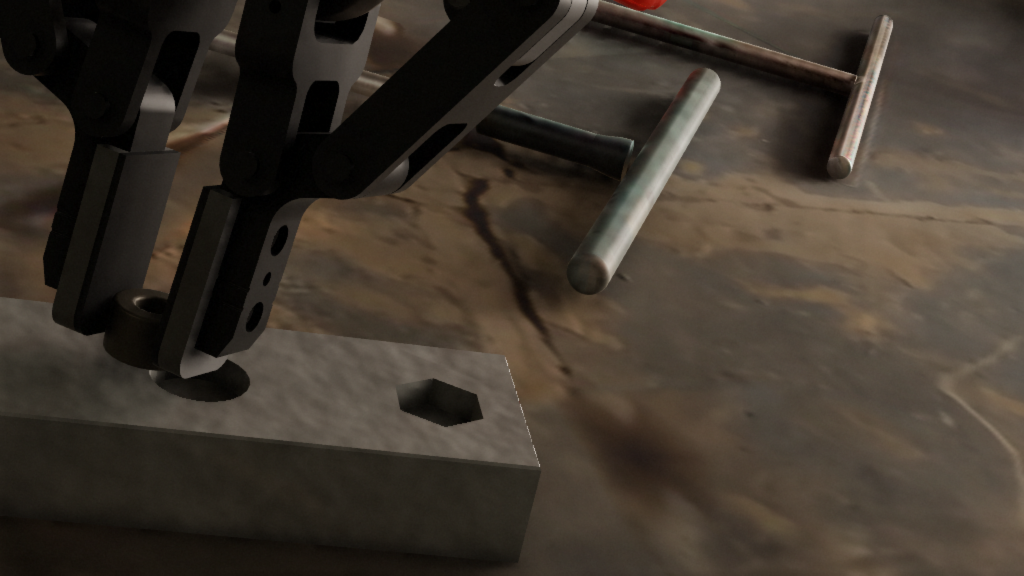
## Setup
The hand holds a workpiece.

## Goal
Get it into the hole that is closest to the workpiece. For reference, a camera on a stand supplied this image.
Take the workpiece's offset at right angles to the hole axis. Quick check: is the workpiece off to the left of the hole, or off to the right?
It's off to the left.

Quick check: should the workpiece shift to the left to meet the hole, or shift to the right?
It should shift to the right.

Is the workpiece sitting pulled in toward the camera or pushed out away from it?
Pulled in toward the camera, 2.1 mm.

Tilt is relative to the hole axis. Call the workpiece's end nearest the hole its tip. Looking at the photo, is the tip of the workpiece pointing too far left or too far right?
It's pointing too far left.

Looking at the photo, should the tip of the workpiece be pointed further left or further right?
It should be pointed further right.

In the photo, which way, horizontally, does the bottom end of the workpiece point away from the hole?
Left

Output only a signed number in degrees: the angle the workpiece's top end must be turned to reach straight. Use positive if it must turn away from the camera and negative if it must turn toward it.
-5
